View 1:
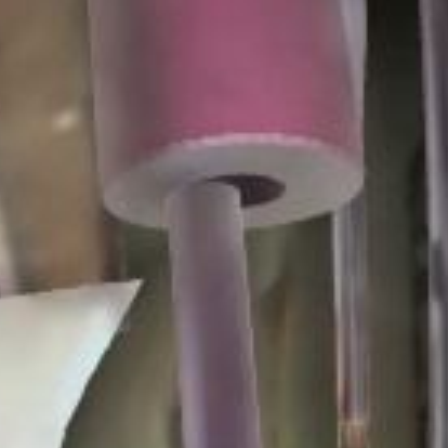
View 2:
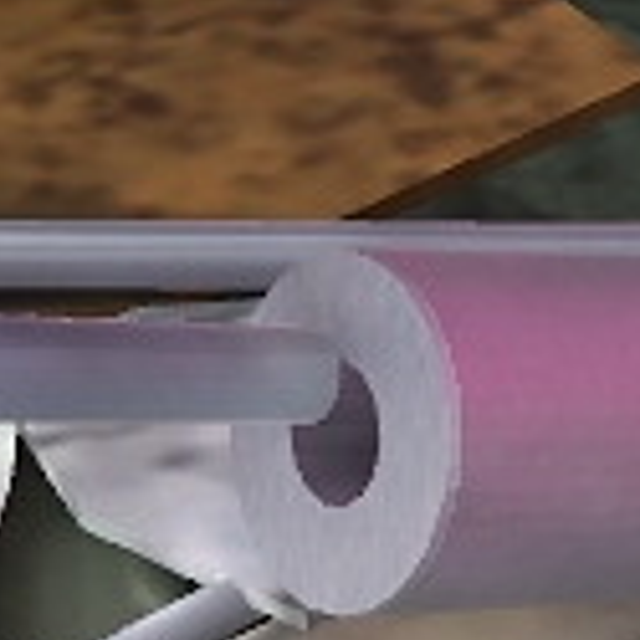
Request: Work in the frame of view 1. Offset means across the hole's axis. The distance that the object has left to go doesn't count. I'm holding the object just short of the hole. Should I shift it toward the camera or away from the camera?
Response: I should shift it away from the camera.

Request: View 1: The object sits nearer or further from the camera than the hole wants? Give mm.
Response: Nearer, 2.1 mm.

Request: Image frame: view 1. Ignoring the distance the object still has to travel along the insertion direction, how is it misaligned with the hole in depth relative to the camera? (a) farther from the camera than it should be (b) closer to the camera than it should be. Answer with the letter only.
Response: b

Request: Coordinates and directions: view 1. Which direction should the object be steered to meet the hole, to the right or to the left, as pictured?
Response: It should be steered to the right.

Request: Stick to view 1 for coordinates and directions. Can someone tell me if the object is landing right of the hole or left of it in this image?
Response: It's landing left of it.
